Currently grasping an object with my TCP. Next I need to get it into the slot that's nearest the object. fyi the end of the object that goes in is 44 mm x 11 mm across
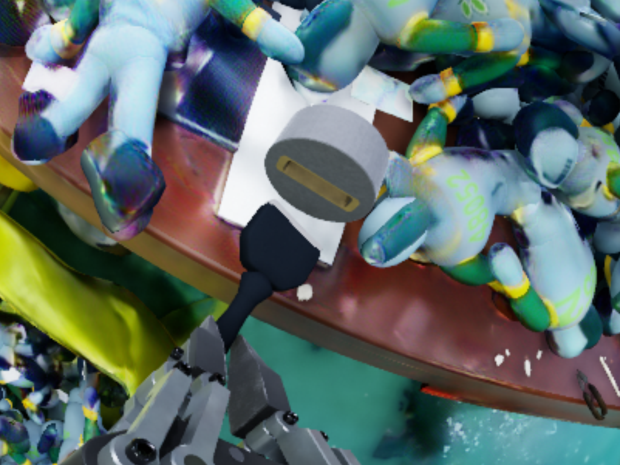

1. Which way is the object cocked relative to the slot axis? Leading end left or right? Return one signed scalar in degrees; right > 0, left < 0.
4
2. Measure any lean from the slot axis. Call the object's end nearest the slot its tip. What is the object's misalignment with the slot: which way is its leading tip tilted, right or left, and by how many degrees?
Right, 4 degrees
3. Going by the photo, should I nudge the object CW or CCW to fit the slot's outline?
Nudge it 21° CCW.
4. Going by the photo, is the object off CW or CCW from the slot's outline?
It's off 21° CW.
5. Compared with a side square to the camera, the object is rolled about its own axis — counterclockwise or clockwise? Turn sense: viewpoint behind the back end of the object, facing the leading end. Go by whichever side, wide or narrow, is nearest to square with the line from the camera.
Clockwise
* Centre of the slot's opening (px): [317, 184]
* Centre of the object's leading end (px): [295, 225]
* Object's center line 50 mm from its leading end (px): [246, 297]
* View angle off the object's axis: 60 degrees
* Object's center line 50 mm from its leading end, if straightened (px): [253, 300]
